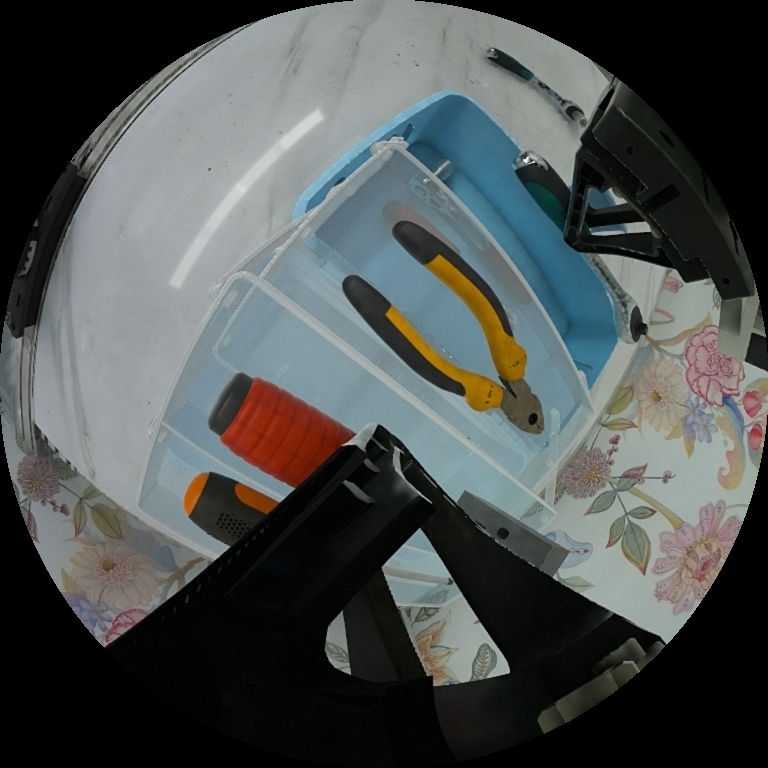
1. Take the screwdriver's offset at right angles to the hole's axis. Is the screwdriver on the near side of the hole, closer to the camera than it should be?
No
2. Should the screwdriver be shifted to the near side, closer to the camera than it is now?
Yes
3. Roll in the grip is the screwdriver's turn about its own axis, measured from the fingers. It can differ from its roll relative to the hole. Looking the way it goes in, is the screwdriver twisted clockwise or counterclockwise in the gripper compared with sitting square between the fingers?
It's twisted counterclockwise in the gripper.
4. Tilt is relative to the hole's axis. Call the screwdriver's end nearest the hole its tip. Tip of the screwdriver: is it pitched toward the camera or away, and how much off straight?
Away, 10.7°
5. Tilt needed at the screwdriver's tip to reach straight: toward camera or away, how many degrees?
Toward, 10.7°
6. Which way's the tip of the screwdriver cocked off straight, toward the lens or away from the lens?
Away
